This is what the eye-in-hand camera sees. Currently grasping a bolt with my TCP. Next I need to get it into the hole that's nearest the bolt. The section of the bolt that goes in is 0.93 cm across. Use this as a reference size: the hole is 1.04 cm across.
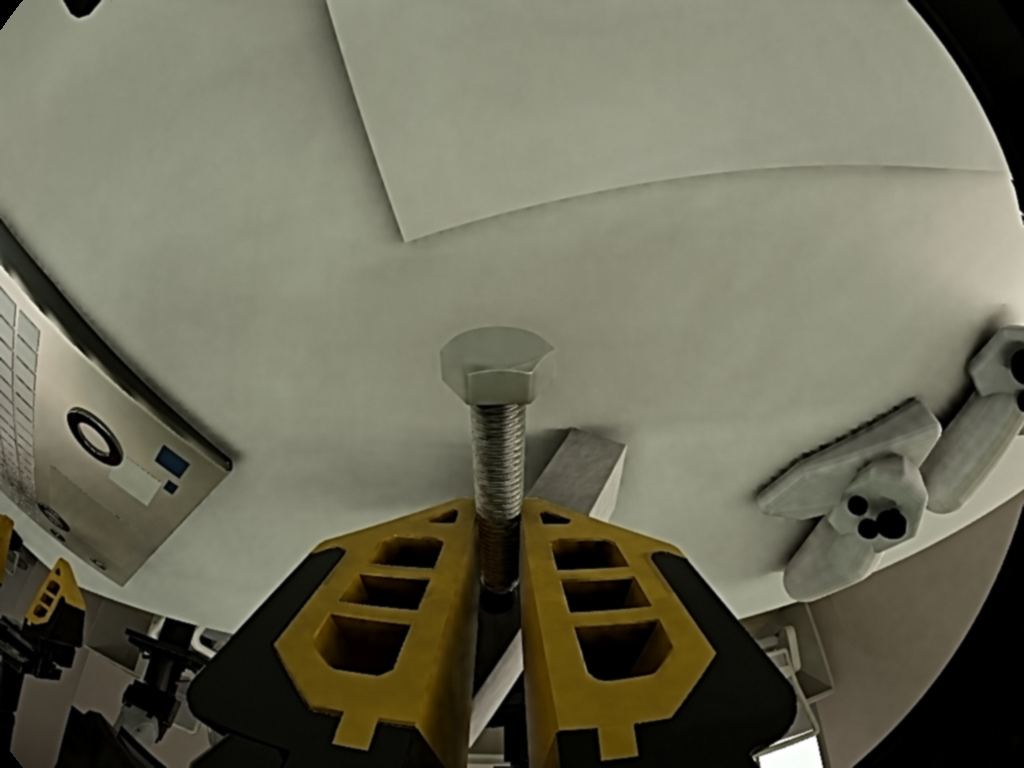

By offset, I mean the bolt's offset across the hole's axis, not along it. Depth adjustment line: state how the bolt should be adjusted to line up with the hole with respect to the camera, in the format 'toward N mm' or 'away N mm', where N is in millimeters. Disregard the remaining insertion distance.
toward 2 mm

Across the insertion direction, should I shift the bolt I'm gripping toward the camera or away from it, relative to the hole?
I should shift it toward the camera.

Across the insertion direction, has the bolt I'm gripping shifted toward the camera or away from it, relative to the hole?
It has shifted away from the camera.

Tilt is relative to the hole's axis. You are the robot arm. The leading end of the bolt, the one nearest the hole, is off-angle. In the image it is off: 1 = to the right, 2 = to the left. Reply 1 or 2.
2

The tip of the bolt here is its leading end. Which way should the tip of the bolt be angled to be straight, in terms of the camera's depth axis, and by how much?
Away from the camera, 7°

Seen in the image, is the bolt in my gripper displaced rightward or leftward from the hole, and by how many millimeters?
Rightward, 2 mm

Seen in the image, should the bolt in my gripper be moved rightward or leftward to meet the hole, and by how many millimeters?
Leftward, 2 mm

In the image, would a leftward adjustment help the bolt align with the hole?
Yes
